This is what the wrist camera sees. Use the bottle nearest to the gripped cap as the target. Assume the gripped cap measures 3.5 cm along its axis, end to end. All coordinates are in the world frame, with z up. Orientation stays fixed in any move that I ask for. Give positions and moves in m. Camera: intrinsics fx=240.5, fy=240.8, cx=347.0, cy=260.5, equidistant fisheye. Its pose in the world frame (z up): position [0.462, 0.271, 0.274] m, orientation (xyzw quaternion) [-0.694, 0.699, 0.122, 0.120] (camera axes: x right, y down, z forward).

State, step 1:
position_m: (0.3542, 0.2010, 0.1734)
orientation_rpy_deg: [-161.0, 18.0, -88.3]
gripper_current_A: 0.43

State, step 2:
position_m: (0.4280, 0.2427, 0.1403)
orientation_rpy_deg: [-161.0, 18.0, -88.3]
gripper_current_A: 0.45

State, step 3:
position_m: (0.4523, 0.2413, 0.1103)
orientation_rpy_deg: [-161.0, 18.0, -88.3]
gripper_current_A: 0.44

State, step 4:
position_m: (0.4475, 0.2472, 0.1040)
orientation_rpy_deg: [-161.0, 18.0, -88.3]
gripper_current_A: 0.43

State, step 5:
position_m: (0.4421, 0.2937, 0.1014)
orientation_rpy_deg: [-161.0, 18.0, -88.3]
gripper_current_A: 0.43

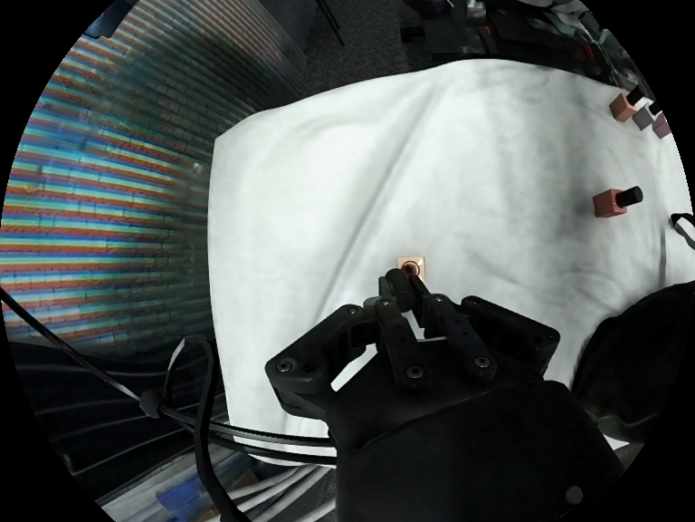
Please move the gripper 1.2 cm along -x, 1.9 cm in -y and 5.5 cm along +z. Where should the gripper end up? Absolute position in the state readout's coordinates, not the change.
(0.4301, 0.2747, 0.1564)

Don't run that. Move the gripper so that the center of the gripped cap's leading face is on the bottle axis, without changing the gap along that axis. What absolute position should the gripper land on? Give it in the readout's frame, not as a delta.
(0.4460, 0.2857, 0.1014)

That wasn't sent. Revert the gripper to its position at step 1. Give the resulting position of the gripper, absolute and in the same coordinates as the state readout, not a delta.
(0.3542, 0.2010, 0.1734)
